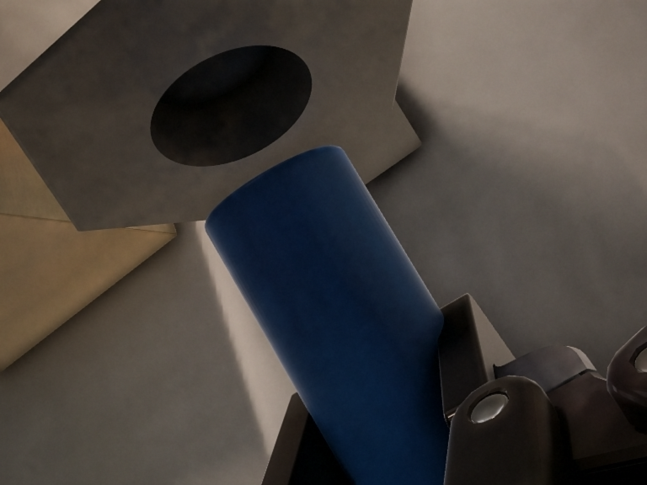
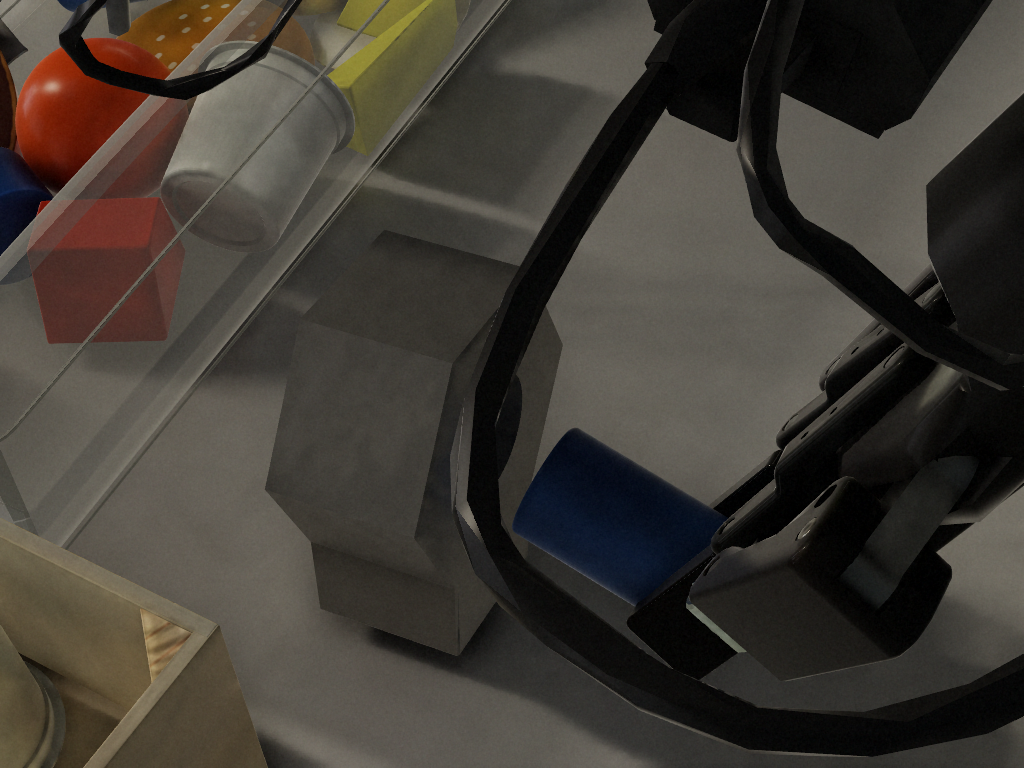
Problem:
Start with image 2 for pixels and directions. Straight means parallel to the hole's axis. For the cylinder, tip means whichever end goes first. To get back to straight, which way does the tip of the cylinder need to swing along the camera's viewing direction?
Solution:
Away from the camera
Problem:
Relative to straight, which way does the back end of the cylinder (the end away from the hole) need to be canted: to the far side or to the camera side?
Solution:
Camera side
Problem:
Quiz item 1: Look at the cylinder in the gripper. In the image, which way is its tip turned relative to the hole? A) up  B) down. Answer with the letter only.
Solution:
A
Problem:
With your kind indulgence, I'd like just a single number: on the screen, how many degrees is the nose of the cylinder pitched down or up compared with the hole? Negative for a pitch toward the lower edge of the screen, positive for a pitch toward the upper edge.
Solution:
+14.1°
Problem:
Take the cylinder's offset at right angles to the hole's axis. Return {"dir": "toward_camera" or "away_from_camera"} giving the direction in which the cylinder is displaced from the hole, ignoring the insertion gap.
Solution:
{"dir": "away_from_camera"}
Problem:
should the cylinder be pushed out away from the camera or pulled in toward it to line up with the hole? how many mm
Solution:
pulled in toward the camera, 3 mm
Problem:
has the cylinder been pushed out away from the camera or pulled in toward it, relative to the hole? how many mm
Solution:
pushed out away from the camera, 3 mm
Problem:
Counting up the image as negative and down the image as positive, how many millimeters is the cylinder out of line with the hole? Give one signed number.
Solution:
+6 mm
